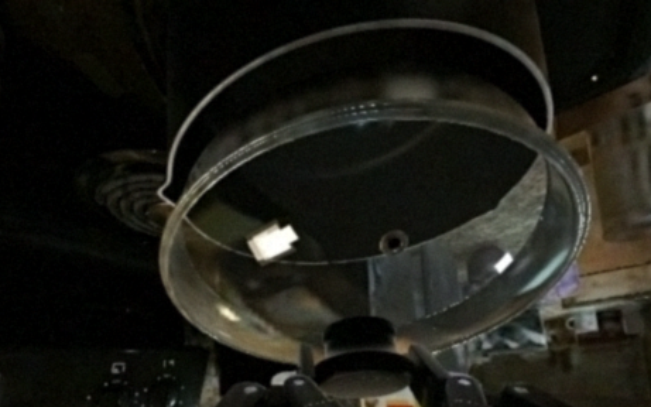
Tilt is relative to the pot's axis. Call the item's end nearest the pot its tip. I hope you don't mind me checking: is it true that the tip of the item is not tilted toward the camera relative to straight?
Yes

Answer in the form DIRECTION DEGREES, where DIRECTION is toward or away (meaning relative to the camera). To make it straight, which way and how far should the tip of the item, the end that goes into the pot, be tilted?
toward 19

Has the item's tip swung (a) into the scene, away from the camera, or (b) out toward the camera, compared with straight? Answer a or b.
a
